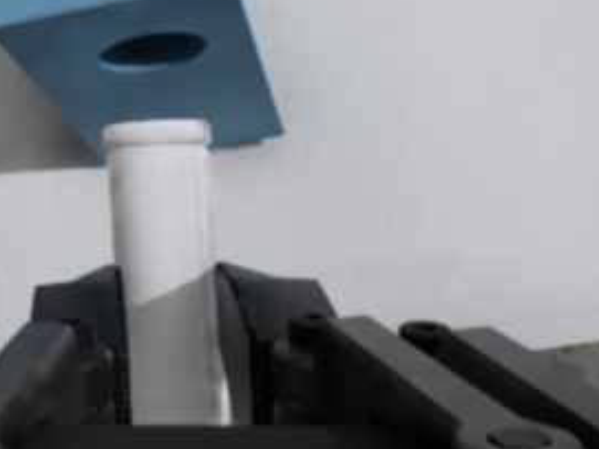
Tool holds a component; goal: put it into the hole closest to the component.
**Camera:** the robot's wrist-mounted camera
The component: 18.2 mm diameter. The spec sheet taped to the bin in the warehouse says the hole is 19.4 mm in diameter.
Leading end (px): [155, 124]
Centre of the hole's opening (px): [151, 52]
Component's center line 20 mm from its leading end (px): [163, 244]
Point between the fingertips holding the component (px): [164, 278]
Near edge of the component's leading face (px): [153, 120]
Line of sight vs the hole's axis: 71.2°
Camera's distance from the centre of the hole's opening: 23.8 cm
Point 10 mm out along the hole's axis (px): [161, 107]
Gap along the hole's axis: 13 mm
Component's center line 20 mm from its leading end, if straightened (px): [175, 240]
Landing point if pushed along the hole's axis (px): [143, 54]
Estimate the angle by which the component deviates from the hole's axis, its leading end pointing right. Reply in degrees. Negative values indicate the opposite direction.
5.9
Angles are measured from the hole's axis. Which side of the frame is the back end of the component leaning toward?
Left
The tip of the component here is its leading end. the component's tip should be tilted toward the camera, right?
no
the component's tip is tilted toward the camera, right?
yes
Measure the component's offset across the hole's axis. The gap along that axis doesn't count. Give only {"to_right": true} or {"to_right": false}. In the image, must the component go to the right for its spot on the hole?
{"to_right": true}
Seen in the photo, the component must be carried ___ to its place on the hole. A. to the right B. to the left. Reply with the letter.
A
